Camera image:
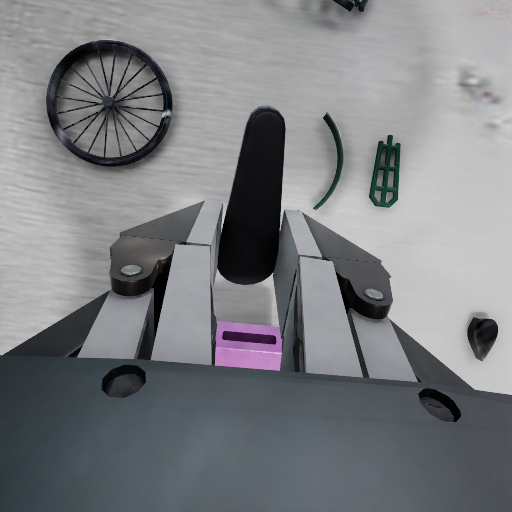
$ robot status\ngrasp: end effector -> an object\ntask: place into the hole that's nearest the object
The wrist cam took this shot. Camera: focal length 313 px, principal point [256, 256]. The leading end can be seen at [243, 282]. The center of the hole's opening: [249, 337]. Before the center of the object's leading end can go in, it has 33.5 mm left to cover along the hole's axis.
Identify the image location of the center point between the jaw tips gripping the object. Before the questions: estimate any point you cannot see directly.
[249, 241]
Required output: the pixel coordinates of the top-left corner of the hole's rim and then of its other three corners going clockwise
[223, 330], [276, 335], [276, 344], [221, 339]
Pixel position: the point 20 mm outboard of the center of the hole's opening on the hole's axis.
[254, 301]
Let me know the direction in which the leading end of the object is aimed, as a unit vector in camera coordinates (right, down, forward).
[-0.12, 0.78, 0.61]
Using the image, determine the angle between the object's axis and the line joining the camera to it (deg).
47.2
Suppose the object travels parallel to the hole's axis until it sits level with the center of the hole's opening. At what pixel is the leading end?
[236, 347]
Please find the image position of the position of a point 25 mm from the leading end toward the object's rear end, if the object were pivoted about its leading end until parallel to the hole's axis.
[250, 223]
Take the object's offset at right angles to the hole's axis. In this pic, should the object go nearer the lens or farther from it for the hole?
Farther
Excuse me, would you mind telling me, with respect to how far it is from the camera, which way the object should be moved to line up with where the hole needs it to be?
Farther from the camera
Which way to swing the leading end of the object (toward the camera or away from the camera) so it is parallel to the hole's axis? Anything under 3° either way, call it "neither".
Toward
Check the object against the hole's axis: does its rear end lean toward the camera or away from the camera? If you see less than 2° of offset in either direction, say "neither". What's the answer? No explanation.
Toward
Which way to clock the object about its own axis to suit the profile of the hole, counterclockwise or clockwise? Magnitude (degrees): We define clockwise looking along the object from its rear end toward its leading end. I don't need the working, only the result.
6.2° clockwise
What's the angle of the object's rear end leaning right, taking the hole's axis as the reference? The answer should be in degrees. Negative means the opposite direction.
1.2
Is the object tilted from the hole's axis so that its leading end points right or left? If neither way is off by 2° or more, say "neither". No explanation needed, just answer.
neither
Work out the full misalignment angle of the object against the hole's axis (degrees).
12.2
